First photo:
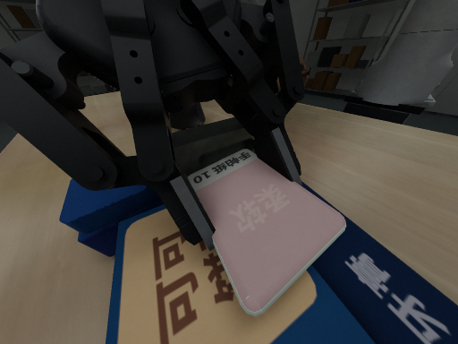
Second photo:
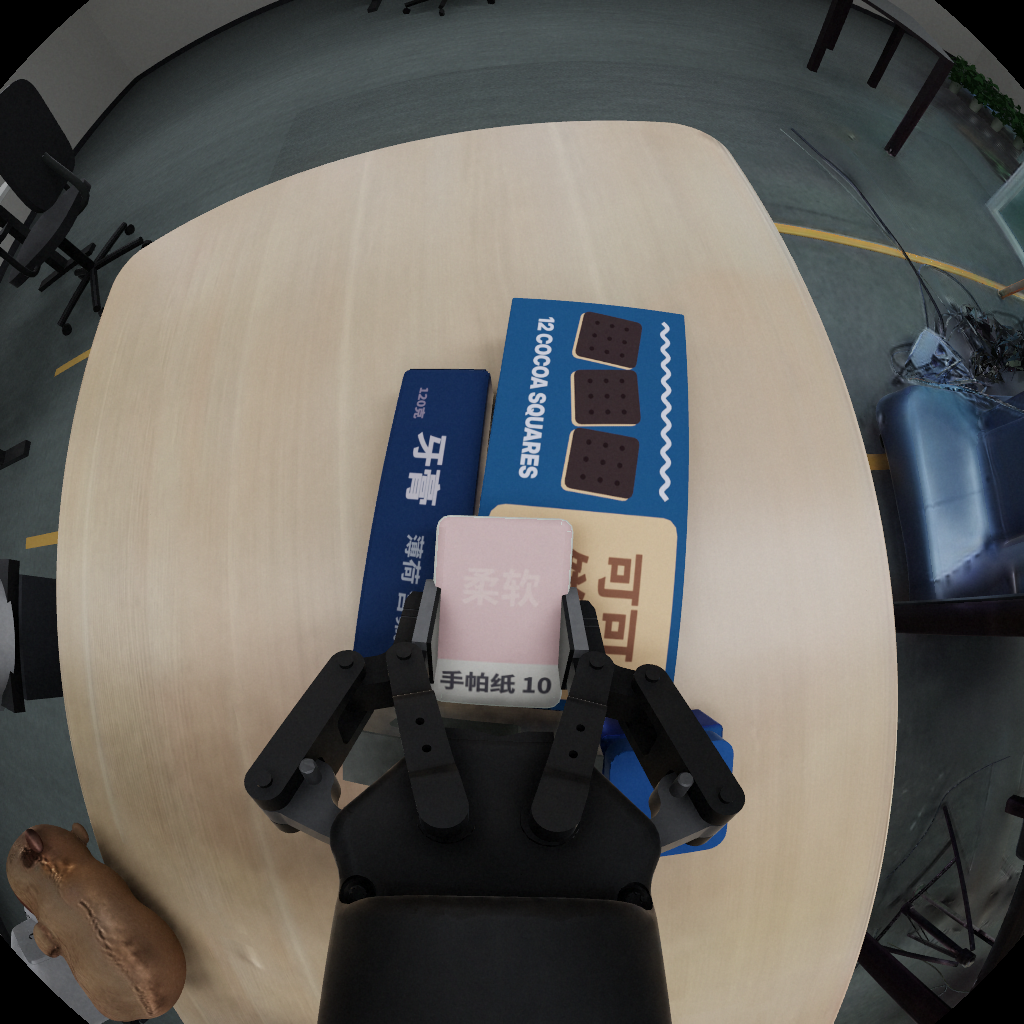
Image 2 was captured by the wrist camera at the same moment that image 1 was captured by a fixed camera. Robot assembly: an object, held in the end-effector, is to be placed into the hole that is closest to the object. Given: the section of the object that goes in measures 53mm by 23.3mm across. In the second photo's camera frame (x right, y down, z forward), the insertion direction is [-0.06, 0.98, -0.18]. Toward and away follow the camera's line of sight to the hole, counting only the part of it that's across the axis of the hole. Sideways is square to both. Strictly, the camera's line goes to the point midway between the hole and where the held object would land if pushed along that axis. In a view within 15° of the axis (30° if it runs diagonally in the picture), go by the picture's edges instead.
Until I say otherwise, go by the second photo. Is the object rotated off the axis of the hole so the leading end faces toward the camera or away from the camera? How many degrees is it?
Toward, 1 degree

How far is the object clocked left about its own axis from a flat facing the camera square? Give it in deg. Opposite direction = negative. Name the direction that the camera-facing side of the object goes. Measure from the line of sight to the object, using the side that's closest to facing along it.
-1

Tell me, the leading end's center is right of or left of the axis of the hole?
Right

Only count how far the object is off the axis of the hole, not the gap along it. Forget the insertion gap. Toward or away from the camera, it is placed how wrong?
Too much toward the camera

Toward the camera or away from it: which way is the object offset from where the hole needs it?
Toward

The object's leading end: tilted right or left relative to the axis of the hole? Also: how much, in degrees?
0 degrees

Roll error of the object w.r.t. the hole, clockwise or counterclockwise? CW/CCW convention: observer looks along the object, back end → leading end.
Counterclockwise
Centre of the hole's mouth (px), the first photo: (228, 157)
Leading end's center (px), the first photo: (219, 170)
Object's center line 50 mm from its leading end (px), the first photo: (261, 222)
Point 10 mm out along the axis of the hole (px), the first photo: (234, 163)
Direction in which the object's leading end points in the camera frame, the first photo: [-0.50, -0.58, 0.64]
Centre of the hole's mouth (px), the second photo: (456, 726)
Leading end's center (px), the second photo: (493, 702)
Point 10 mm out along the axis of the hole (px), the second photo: (457, 704)
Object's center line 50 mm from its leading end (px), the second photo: (501, 582)
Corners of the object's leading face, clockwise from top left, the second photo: (437, 692), (550, 699), (556, 710), (431, 702)
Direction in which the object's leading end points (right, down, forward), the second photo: [-0.07, 0.98, -0.20]
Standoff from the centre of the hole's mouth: 13.2 mm
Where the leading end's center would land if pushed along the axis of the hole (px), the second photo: (492, 731)
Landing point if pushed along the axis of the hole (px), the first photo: (212, 161)

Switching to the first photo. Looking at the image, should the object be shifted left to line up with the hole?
No

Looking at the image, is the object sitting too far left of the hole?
Yes

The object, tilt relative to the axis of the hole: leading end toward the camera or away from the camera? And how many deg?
Toward, 1 degree
